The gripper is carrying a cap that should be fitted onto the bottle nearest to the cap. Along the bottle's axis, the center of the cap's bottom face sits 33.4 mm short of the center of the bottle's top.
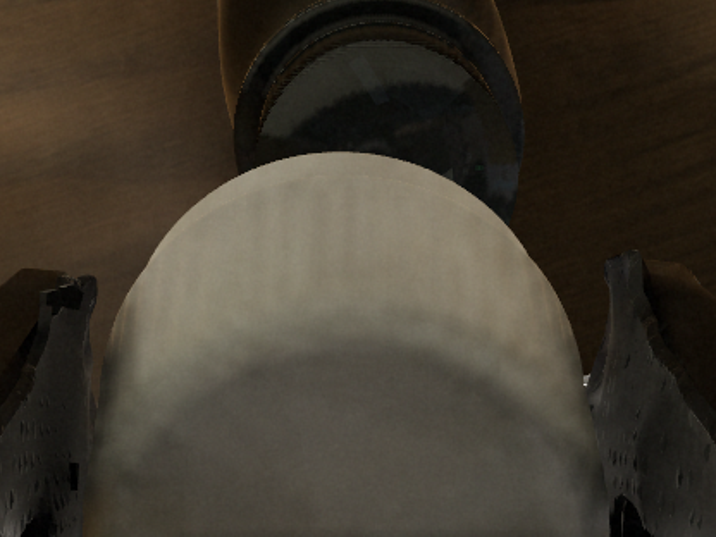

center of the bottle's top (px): (385, 178)
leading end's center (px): (339, 347)
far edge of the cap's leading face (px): (358, 533)
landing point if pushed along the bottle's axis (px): (334, 200)
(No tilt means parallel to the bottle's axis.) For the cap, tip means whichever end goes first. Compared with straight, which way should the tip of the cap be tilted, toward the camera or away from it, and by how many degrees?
Away from the camera, 8°
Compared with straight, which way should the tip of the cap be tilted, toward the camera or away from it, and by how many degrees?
Away from the camera, 8°
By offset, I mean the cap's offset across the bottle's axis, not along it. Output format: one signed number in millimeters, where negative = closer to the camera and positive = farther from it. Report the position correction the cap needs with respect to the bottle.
-2
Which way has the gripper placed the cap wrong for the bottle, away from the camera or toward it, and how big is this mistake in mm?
Away from the camera, 2 mm.
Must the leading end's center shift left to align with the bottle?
no
